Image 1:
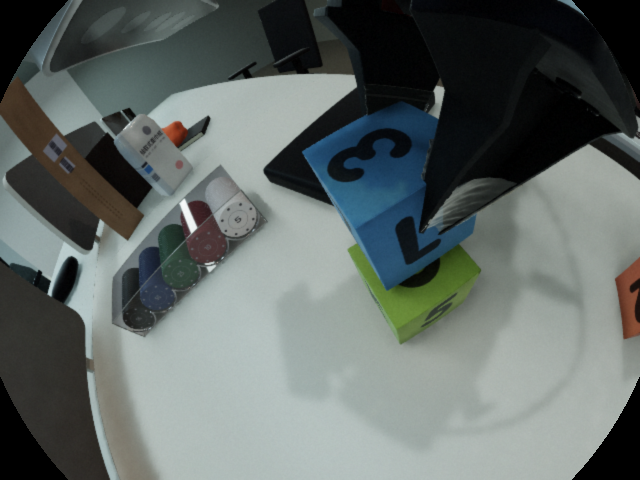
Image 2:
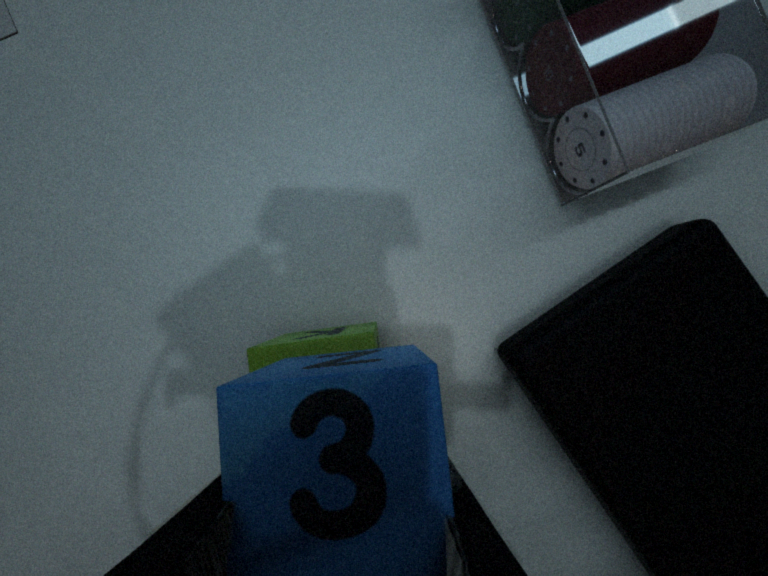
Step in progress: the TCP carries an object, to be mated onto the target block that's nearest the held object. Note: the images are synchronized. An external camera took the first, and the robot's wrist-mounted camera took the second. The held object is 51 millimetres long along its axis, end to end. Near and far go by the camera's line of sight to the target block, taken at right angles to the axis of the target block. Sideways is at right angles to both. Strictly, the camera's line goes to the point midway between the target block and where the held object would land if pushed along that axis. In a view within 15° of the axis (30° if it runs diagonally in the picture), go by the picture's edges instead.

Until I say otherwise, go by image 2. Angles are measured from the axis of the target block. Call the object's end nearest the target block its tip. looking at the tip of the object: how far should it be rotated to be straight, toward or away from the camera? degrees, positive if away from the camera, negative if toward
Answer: -4°
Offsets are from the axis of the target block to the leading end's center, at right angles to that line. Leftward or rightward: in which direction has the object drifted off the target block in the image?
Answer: Rightward
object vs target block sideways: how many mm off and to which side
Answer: 16 mm, right
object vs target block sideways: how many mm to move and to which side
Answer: 16 mm, left
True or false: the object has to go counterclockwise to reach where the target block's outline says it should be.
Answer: True.
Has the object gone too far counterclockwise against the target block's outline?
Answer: No
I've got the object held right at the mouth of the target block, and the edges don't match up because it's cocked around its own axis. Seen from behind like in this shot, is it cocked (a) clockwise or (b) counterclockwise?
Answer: a
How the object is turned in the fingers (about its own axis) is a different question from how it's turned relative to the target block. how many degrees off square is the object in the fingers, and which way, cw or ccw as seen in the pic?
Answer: 9° ccw
